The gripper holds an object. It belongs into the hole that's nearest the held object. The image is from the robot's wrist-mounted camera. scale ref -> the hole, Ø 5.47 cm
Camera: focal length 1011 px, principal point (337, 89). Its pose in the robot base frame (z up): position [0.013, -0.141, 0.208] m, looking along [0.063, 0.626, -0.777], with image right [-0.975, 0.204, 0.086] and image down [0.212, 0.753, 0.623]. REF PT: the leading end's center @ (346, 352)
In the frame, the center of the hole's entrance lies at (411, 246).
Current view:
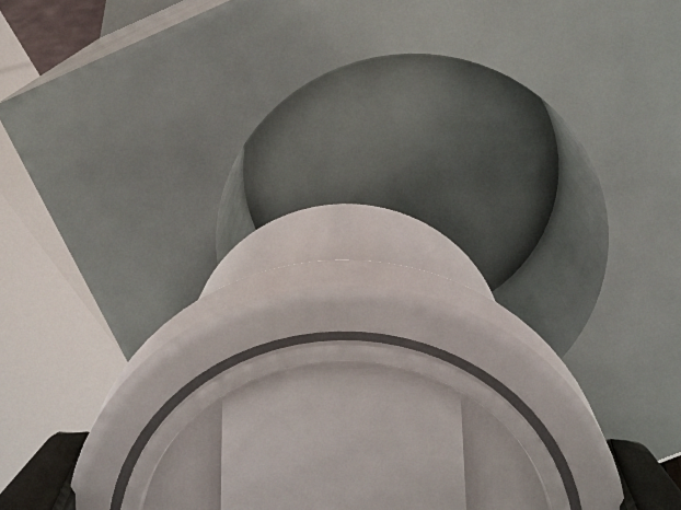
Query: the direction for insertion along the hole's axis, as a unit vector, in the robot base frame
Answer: [0.00, 0.46, -0.89]
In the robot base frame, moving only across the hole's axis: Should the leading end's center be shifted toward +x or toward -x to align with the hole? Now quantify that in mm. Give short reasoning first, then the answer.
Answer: Move to the right ≈ 9.4 mm, along [-0.99, 0.14, 0.07]
Move further from the camera ≈ -7.1 mm, along [0.16, 0.88, 0.45]
x: 9.4 × -0.99 + -7.1 × 0.16 = -10.4 mm
=> 10.4 mm -x
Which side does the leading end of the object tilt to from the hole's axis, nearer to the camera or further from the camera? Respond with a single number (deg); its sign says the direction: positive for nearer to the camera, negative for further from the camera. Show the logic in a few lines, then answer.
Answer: If it were straight, the object would be seen about 27° from end-on
It's seen about 26° from end-on
Its rear end leans 27 - 26 = 1° nearer to the camera, so its leading end points further from the camera
=> -1
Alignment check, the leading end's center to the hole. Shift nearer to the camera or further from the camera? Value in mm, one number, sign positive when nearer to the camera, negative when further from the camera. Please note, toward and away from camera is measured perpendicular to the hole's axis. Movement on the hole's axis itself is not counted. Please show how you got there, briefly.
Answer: Leading end at (346, 352), hole at (411, 246)
Gap along the axis ≈ 16.9 mm
Pushed straight in, it lands at (347, 297)
Its miss has a component of 47.3 px further from the camera
Scale that way ≈ 6.69 px/mm
Offset = 47.3 / 6.69 = 7.1 mm
=> +7.1
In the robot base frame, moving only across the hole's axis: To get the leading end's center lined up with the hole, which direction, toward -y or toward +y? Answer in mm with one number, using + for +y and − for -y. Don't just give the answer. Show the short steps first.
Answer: Move to the right ≈ 9.4 mm, along [-0.99, 0.14, 0.07]
Move further from the camera ≈ -7.1 mm, along [0.16, 0.88, 0.45]
y: 9.4 × 0.14 + -7.1 × 0.88 = -4.9 mm
=> -4.9
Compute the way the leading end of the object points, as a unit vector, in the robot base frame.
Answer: [0.01, 0.46, -0.89]
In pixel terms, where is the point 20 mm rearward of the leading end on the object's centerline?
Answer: (346, 439)
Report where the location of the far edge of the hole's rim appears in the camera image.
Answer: (421, 424)
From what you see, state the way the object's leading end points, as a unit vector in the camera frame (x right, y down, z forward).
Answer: [0.01, -0.21, 0.98]
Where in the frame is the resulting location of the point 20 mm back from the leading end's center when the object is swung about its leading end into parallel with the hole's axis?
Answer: (344, 439)
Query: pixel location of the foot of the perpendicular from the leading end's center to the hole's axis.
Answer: (418, 295)
